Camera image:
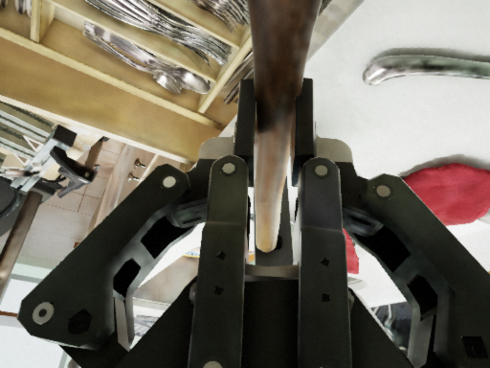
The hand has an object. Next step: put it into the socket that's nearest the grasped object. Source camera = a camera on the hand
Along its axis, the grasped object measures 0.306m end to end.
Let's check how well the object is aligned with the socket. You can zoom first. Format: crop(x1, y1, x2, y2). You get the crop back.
crop(220, 210, 320, 310)
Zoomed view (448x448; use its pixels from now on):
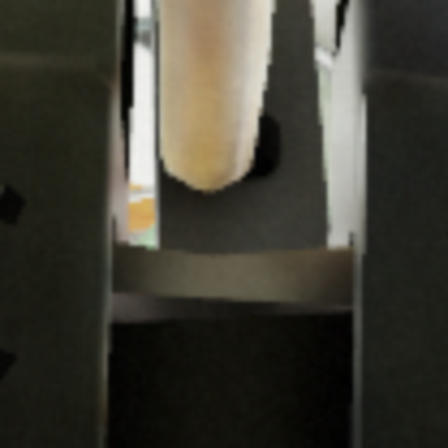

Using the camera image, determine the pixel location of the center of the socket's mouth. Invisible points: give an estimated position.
(233, 143)

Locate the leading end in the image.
(207, 155)

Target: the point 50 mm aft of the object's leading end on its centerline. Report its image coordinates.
(214, 44)

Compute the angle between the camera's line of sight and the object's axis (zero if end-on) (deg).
19 deg

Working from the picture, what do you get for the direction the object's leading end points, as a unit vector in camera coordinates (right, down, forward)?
[0.03, 0.48, 0.87]

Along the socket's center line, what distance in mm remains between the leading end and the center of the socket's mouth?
0 mm

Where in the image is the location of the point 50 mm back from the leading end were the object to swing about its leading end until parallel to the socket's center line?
(217, 37)

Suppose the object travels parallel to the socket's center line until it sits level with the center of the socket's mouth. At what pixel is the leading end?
(207, 155)

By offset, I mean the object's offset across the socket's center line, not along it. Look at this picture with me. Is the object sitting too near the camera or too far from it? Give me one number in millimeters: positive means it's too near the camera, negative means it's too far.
+3 mm

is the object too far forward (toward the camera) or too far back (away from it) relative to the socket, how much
too far forward, 3 mm

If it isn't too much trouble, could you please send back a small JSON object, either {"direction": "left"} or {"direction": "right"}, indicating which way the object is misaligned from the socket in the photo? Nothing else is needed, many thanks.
{"direction": "left"}

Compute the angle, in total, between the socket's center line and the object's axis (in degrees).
1 deg
